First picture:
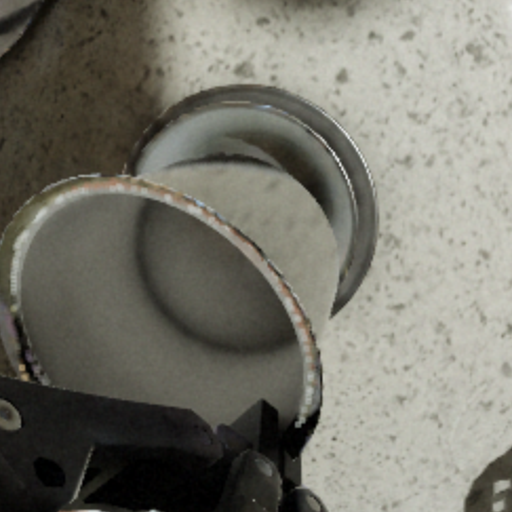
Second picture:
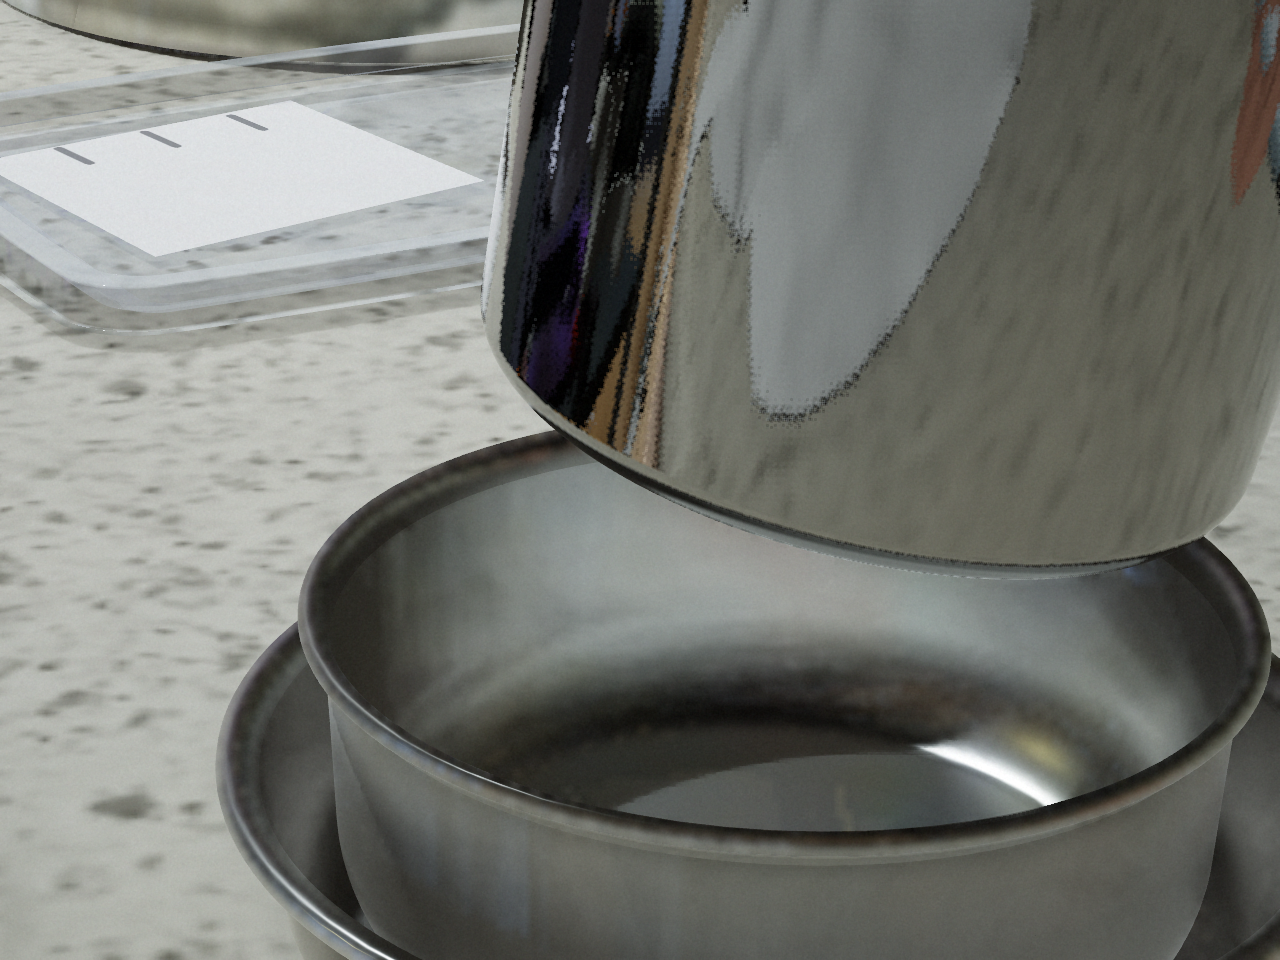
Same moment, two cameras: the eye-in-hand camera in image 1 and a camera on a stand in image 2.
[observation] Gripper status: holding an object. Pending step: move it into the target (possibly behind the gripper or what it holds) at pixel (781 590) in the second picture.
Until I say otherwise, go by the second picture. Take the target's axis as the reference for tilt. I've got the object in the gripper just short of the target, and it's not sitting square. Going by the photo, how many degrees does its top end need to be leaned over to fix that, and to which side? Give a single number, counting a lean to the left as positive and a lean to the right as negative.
10°
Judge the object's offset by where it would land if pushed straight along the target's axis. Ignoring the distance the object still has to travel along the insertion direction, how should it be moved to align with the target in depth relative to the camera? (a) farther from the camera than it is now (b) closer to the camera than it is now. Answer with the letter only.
b
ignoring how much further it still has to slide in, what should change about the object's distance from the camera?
make it closer
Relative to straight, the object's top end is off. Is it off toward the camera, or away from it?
toward
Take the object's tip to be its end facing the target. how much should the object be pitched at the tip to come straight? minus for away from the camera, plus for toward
+4°
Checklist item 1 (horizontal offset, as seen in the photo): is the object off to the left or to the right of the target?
Right
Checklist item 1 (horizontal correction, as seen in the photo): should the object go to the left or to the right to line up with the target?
Left
